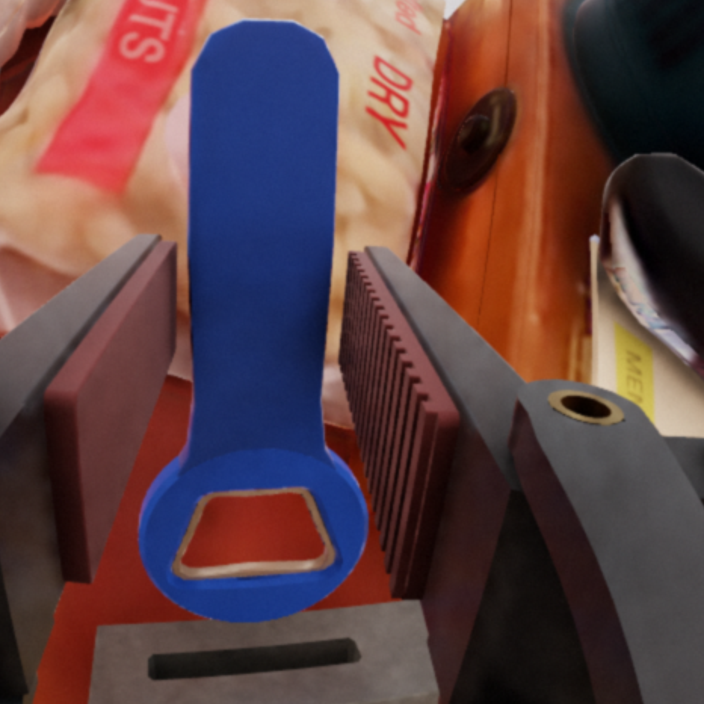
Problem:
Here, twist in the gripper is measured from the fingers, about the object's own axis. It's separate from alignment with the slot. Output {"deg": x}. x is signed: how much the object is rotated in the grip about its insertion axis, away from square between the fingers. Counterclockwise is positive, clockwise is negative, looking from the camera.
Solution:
{"deg": 8}
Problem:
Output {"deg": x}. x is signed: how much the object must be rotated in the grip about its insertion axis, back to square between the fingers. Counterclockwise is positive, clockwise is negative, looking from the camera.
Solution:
{"deg": -8}
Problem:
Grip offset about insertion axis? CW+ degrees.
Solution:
-8°
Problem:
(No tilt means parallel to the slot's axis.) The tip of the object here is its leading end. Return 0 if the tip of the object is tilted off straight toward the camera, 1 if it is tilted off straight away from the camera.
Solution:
1
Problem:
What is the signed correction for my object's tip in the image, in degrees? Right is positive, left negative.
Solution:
2°
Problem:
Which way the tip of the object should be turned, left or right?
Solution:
It should be turned to the right.
